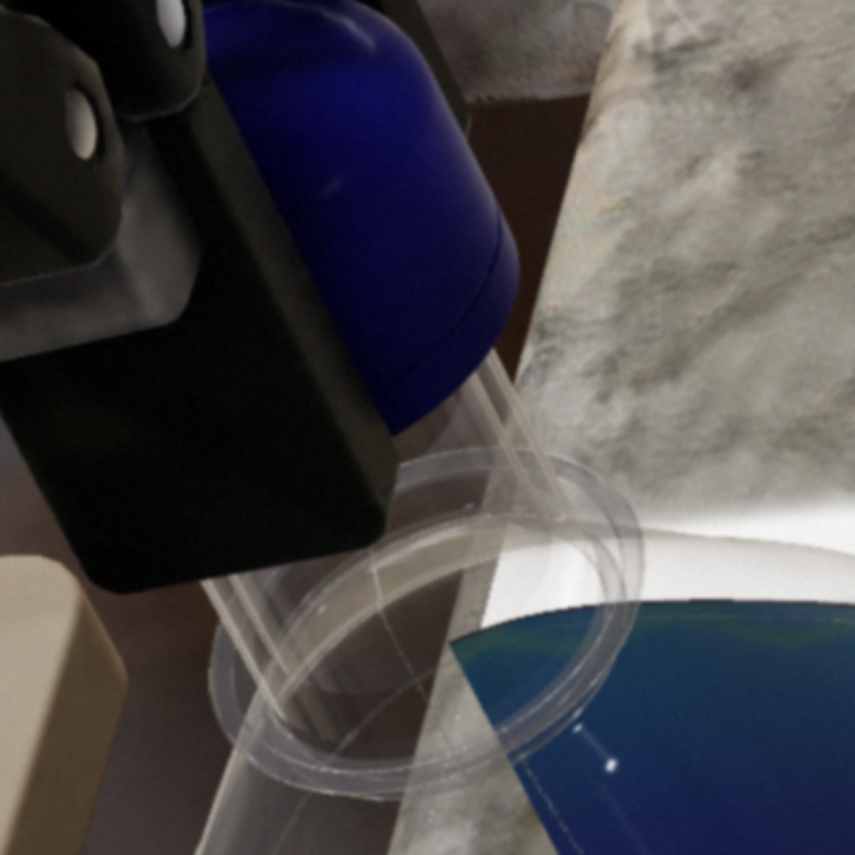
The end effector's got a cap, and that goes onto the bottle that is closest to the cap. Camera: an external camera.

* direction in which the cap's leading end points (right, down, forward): [0.34, 0.75, 0.57]

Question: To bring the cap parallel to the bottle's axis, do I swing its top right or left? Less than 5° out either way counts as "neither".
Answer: neither
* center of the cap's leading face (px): (307, 334)

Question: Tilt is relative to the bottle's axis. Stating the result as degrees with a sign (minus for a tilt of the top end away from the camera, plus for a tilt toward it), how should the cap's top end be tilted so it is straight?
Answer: +3°

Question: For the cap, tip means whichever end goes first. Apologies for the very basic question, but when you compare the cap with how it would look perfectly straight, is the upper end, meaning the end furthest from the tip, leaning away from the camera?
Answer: Yes
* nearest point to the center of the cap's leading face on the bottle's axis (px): (279, 334)
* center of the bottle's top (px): (317, 408)

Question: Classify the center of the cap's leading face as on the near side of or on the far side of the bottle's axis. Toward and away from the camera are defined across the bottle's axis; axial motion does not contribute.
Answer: near side

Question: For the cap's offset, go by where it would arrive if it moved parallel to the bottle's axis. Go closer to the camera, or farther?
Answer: Farther.
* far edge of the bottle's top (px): (265, 306)
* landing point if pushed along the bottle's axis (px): (345, 408)
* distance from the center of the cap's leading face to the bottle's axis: 0.22 cm
